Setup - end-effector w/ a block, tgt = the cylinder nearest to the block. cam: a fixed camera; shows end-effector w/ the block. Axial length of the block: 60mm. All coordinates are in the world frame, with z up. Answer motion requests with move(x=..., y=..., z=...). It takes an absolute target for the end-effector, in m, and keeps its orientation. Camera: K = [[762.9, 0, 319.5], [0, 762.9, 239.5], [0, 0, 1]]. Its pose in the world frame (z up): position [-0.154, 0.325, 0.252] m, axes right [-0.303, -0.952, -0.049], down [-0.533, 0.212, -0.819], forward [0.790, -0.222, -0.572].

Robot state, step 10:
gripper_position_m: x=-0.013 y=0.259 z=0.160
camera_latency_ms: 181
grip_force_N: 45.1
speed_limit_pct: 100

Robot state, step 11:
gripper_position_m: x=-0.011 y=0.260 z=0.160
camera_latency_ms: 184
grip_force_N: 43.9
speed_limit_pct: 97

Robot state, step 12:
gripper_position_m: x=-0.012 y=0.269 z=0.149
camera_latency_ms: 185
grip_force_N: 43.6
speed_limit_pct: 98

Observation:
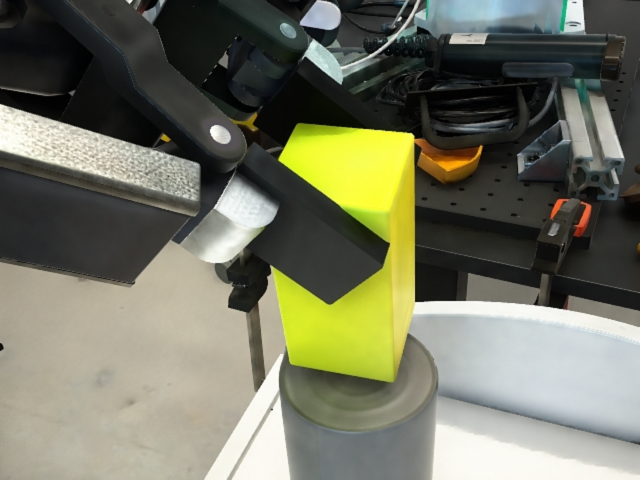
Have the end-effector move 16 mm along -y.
move(x=-0.012, y=0.253, z=0.149)
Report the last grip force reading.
43.6 N
